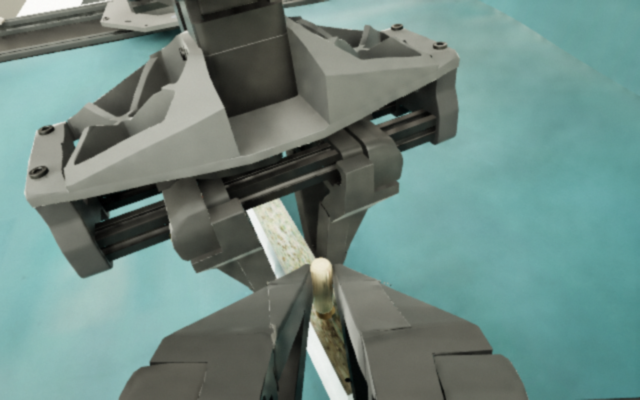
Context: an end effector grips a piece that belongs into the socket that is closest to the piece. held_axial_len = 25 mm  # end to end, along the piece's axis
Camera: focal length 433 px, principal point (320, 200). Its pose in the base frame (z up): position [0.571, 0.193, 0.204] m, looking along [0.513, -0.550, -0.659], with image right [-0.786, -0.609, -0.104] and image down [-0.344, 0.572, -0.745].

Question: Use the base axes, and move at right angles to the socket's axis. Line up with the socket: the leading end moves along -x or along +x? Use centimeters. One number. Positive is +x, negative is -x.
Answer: 0.12
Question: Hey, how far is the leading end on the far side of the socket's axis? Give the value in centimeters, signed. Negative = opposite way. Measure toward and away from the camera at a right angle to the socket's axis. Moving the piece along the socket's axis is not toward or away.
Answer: -0.24
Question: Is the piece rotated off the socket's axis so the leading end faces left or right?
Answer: Left
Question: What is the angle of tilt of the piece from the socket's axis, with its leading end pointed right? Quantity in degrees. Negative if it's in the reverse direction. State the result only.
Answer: -4
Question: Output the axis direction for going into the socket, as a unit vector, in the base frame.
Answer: [0.00, 0.00, -1.00]
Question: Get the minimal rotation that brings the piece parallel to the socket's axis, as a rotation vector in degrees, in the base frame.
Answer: [-6, 0, 0]
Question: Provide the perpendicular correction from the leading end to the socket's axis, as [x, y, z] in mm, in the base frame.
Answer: [1.2, -2.1, 0.0]
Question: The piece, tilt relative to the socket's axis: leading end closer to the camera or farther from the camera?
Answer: Closer
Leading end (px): (323, 307)
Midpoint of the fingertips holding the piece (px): (322, 267)
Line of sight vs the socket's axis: 34 deg
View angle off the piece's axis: 39 deg
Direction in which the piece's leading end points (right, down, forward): [0.05, 0.80, 0.60]
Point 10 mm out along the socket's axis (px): (323, 295)
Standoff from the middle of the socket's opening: 0.57 cm
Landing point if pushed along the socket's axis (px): (325, 315)
